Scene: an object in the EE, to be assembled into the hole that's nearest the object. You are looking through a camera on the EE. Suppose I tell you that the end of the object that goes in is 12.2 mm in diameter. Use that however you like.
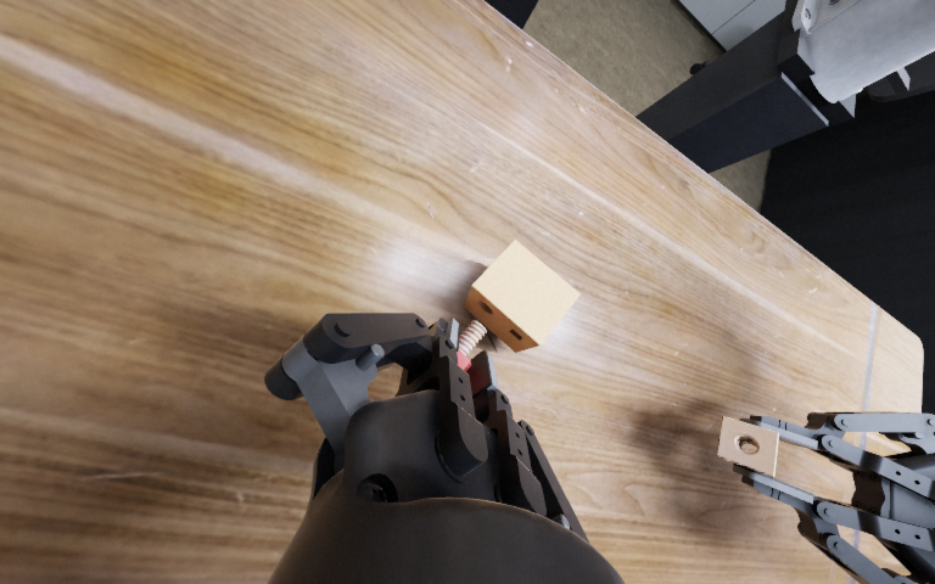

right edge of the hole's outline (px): (492, 314)
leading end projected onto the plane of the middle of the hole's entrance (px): (491, 313)
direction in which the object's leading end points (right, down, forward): [0.66, -0.70, 0.27]
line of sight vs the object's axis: 78°
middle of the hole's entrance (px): (485, 307)
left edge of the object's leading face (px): (473, 319)
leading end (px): (480, 325)
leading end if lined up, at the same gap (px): (473, 319)
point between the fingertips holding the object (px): (460, 351)
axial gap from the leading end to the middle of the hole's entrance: 11.4 mm
